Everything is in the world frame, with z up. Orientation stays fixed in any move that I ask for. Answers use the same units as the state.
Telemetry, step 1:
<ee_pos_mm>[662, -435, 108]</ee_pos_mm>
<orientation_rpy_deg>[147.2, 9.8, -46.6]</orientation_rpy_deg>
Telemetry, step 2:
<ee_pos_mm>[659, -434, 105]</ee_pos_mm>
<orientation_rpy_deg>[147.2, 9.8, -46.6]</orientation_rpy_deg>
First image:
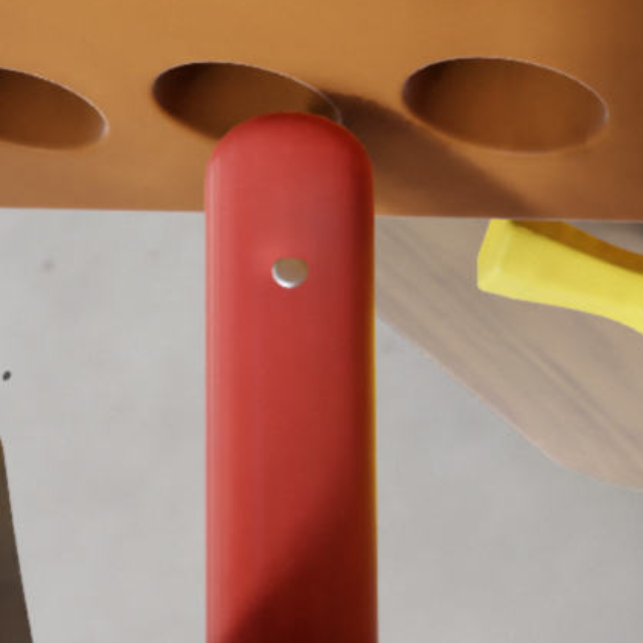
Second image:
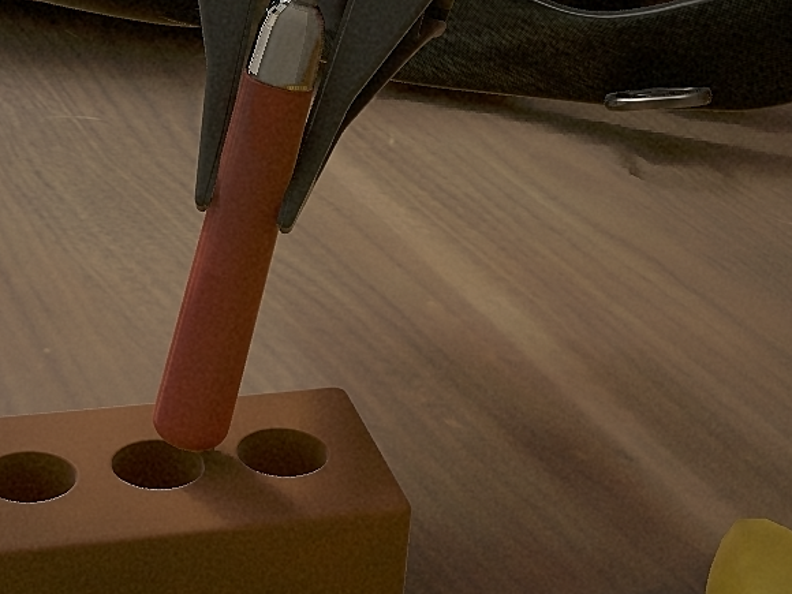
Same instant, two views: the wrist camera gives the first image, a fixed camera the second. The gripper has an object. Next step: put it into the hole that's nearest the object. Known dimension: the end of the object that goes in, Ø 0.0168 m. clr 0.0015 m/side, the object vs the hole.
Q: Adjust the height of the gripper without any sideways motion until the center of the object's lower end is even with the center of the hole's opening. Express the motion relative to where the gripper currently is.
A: [0, 0, -3]

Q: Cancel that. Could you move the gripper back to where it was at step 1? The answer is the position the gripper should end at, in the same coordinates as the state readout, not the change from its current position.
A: [662, -435, 108]

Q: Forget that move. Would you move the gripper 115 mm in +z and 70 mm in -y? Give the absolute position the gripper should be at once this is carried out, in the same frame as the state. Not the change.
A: [659, -504, 220]

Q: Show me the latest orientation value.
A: [147.2, 9.8, -46.6]
